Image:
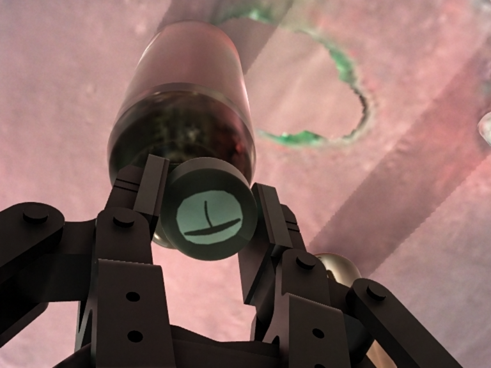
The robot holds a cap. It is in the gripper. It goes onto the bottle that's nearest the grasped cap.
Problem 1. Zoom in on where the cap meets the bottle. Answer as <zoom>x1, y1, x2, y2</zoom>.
<zoom>120, 30, 360, 270</zoom>
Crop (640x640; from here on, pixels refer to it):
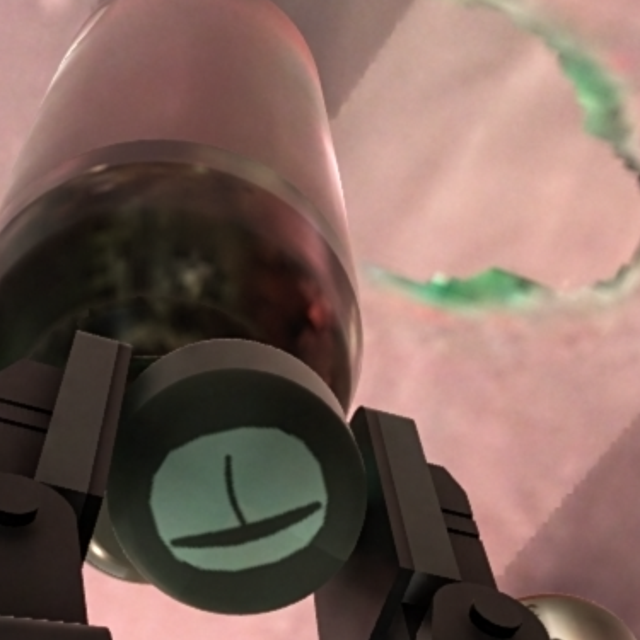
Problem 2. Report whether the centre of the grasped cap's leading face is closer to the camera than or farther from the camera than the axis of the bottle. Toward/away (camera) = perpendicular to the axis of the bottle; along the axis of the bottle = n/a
closer
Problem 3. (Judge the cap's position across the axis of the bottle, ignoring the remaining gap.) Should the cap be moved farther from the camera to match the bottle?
Yes
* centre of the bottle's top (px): (147, 522)
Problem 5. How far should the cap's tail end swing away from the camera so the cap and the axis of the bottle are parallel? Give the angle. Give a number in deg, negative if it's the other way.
+11
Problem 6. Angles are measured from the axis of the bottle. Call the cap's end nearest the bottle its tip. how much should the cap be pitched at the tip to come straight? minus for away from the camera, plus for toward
+11°
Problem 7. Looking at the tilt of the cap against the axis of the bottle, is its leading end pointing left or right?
left
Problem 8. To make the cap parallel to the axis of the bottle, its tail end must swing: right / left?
left
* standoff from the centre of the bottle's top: 0.0061 m
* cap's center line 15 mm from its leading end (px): (237, 500)
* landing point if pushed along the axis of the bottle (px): (231, 428)
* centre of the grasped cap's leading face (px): (230, 453)
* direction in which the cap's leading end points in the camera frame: [-0.13, -0.31, 0.94]
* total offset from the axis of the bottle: 0.0176 m
